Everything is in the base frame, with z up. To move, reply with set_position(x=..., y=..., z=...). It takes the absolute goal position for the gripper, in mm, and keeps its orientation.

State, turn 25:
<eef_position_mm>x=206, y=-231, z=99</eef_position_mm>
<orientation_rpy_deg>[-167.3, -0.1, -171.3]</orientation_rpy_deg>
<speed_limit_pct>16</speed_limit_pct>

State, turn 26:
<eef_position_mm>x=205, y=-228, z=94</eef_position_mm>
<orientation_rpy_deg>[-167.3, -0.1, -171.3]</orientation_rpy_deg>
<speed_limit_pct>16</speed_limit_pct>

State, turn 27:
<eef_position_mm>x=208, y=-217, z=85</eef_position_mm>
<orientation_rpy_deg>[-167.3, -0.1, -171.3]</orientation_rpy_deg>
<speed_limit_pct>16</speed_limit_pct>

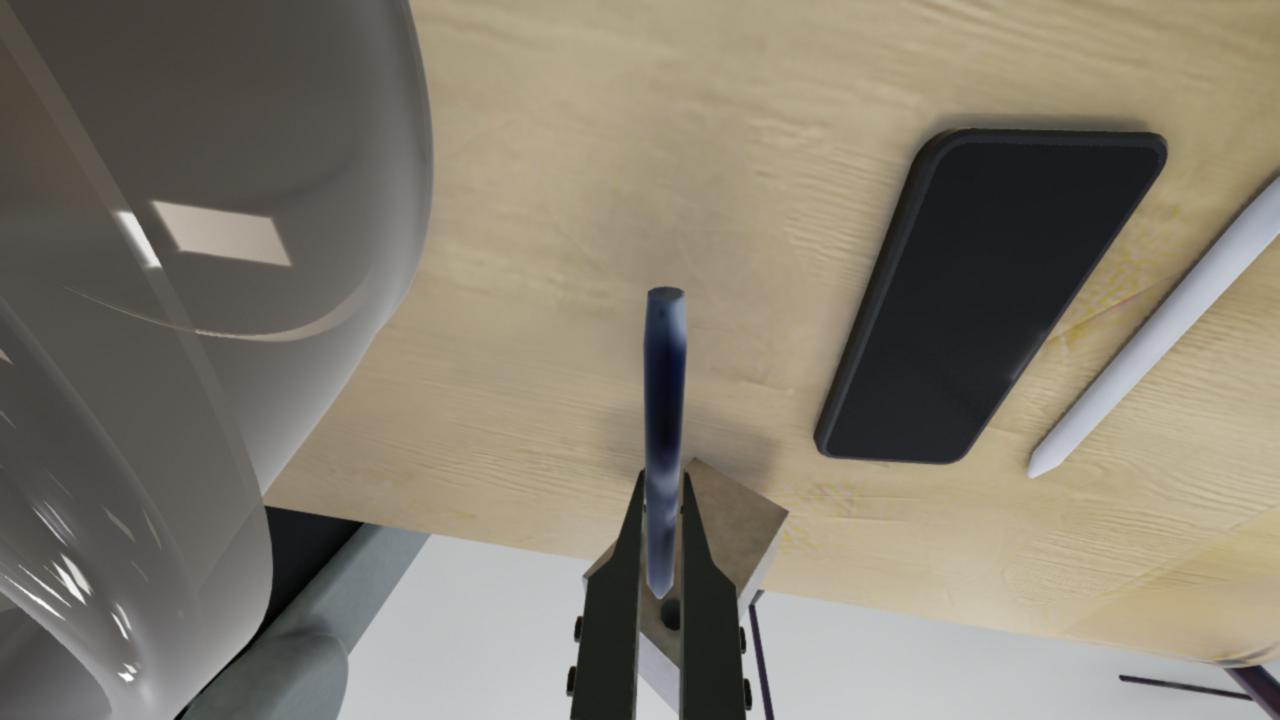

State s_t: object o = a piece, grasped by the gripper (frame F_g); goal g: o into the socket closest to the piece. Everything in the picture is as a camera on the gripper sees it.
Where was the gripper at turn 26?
x=205, y=-228, z=94

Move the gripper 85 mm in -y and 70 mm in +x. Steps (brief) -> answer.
Now at x=208, y=-217, z=85
Move by x=70, y=-85, z=0
x: 208 + 70 = 278
y: -217 - 85 = -302
z: 85 + 0 = 85
Answer: set_position(x=278, y=-302, z=85)
